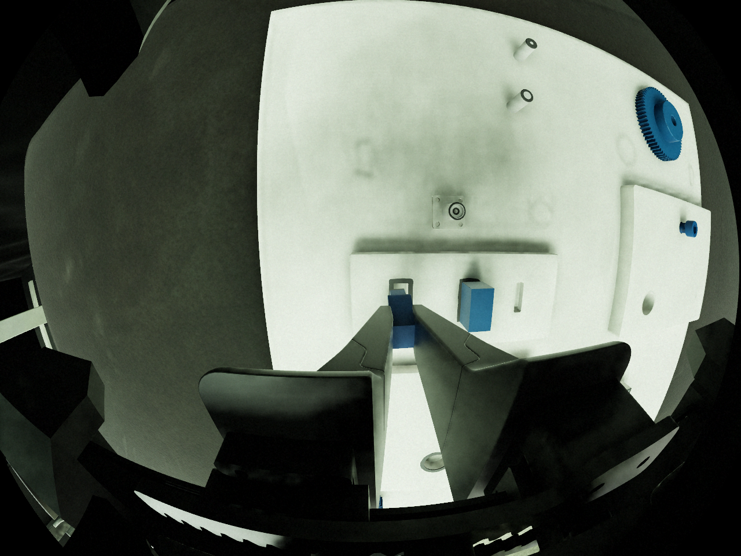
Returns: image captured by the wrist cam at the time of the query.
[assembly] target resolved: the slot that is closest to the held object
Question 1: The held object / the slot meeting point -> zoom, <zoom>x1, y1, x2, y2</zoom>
<zoom>340, 230, 460, 350</zoom>
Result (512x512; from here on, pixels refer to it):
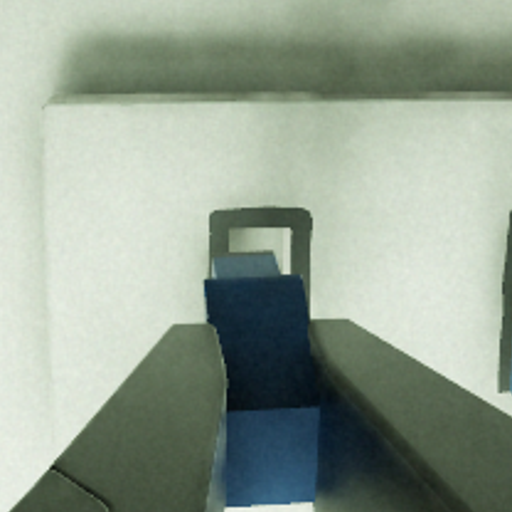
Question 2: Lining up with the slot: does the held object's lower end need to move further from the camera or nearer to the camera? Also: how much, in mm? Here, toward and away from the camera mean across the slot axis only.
2.3 mm further
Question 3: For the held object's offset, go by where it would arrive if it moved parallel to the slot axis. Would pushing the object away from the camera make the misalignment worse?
No
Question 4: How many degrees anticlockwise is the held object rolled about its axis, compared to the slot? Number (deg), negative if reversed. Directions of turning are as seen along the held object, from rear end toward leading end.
+2
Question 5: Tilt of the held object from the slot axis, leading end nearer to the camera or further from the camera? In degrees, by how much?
8° nearer
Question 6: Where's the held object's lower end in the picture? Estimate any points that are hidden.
(243, 331)
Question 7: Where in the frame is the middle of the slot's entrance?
(259, 307)
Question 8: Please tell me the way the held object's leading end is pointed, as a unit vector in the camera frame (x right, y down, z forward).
[0.00, -0.33, 0.95]
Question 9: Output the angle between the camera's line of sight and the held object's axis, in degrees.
26
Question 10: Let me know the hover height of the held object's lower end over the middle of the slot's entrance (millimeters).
14.6
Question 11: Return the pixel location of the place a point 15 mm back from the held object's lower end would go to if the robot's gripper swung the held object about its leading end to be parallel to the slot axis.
(255, 379)
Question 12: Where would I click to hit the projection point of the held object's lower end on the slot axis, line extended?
(271, 345)
